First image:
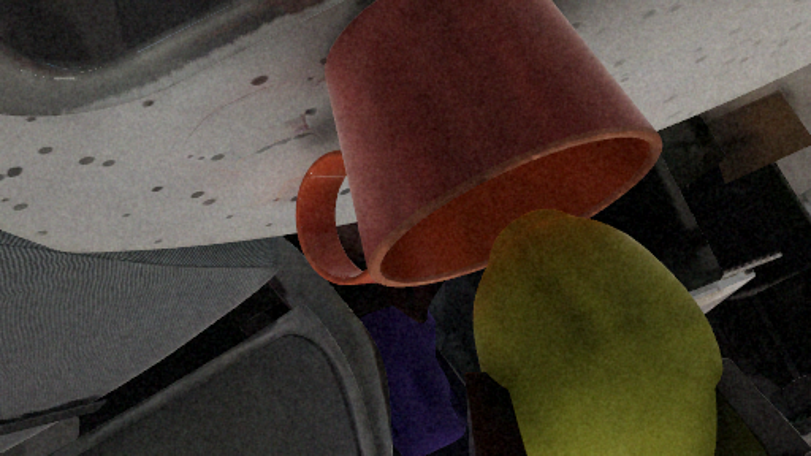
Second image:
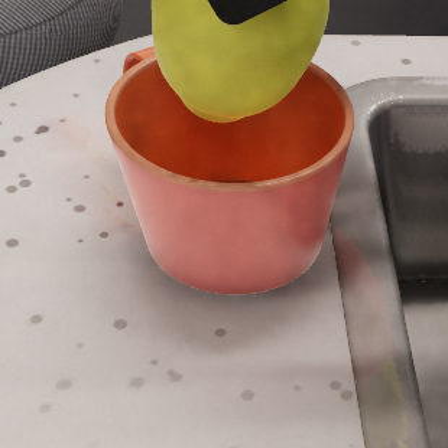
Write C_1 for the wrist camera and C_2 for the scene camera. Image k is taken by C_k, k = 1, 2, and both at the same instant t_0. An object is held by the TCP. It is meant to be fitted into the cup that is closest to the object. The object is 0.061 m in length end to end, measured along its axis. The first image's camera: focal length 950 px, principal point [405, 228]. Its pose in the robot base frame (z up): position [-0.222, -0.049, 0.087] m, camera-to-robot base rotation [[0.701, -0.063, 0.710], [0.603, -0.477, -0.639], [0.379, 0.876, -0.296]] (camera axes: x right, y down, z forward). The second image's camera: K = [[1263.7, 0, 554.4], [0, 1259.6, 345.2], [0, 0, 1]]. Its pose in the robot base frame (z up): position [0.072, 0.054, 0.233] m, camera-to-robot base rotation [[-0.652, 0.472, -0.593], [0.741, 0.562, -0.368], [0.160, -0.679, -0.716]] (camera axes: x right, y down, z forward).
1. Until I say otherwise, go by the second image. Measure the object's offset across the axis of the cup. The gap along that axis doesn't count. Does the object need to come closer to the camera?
No.

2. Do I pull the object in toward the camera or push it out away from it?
Push it out away from the camera, 0.8 mm.

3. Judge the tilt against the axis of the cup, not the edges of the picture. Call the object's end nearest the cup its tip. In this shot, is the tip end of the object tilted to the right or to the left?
It's tilted to the left.

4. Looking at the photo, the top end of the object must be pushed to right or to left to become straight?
left

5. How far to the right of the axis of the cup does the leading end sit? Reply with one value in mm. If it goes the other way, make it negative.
-4.4

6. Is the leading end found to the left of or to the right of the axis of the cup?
Left
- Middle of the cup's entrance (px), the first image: [517, 217]
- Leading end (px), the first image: [524, 224]
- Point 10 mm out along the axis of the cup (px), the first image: [540, 265]
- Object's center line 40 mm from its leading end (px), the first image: [624, 414]
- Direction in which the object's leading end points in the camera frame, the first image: [-0.36, -0.79, 0.49]
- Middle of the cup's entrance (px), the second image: [232, 109]
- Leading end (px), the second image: [213, 109]
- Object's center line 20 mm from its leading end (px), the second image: [229, 41]
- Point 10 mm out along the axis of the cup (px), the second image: [231, 74]
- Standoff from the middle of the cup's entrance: 0.6 mm
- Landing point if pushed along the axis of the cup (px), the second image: [213, 111]
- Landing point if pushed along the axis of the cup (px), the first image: [522, 221]

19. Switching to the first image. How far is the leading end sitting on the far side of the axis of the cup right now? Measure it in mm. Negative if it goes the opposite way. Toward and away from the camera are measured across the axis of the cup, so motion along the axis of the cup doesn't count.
4.5

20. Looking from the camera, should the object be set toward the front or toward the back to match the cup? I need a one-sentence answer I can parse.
It should be set toward the front.
